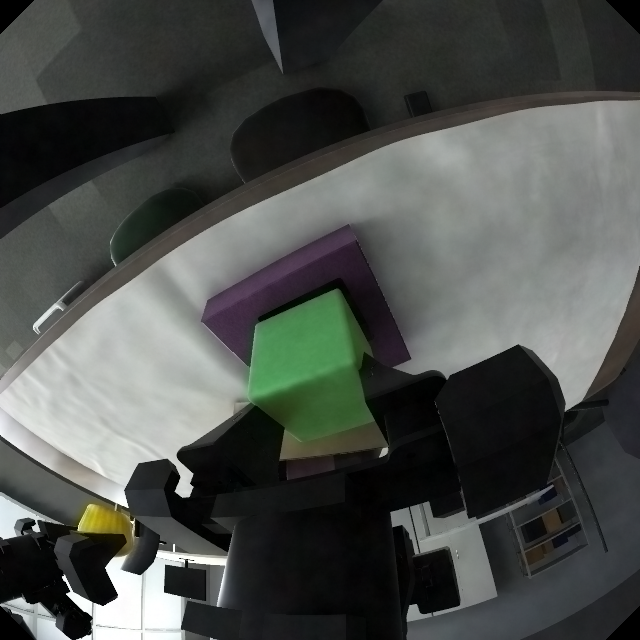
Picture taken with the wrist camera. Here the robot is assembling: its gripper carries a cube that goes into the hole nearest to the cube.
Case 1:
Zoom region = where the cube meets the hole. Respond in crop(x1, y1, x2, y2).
crop(200, 230, 410, 440)
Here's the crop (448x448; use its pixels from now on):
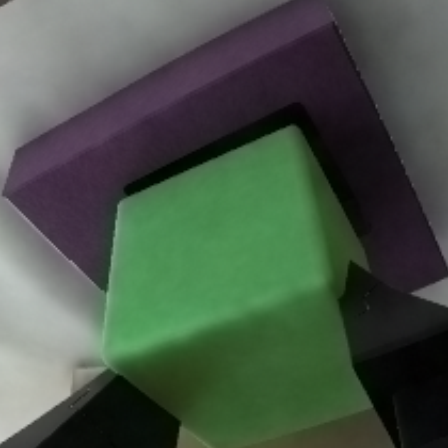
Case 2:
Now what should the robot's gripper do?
Shift the cube 3 mm to the right and 3 mm toward the viewer. Then push it straight in.
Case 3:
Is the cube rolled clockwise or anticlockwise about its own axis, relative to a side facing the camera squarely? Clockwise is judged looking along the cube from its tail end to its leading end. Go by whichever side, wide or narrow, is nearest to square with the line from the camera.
anticlockwise
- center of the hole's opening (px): (254, 211)
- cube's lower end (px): (247, 226)
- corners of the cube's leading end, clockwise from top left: (117, 199), (295, 120), (364, 249), (209, 307)
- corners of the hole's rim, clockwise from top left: (120, 188), (300, 99), (374, 231), (218, 297)
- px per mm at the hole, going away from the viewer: 2.3
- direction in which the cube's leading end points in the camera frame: [-0.08, -0.64, 0.76]
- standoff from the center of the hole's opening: 4 mm
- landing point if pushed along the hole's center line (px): (246, 218)
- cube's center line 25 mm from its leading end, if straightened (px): (254, 285)
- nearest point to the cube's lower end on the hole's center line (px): (255, 218)
